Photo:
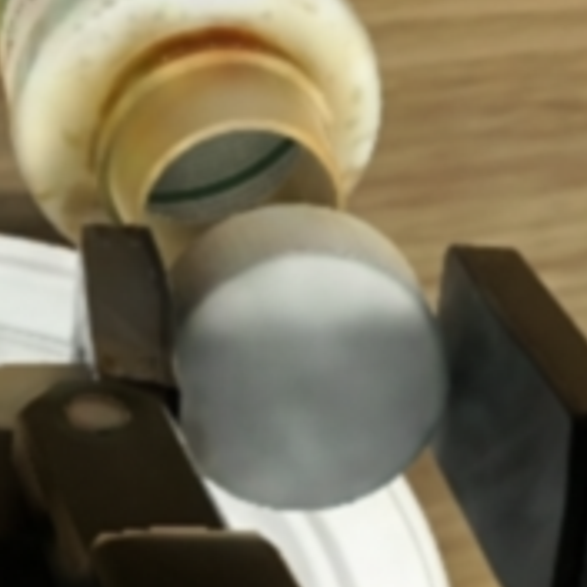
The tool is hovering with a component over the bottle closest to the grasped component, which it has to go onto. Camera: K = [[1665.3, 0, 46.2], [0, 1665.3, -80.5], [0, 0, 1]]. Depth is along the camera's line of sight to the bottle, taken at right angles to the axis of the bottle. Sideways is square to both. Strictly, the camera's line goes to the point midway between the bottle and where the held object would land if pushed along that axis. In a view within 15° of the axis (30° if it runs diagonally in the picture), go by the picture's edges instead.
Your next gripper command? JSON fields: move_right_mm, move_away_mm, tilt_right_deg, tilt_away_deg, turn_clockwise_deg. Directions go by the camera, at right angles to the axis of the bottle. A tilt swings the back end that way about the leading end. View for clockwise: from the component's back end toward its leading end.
{"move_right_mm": 0.2, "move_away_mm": -9.5, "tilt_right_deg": 0, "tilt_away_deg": 10, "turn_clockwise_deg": 0}
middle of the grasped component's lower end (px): [285, 333]
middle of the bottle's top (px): [240, 217]
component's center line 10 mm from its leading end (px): [305, 380]
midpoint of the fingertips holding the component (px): [284, 322]
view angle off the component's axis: 27.6°
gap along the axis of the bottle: 7.5 mm
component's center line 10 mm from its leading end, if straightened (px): [311, 396]
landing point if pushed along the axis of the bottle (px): [268, 290]
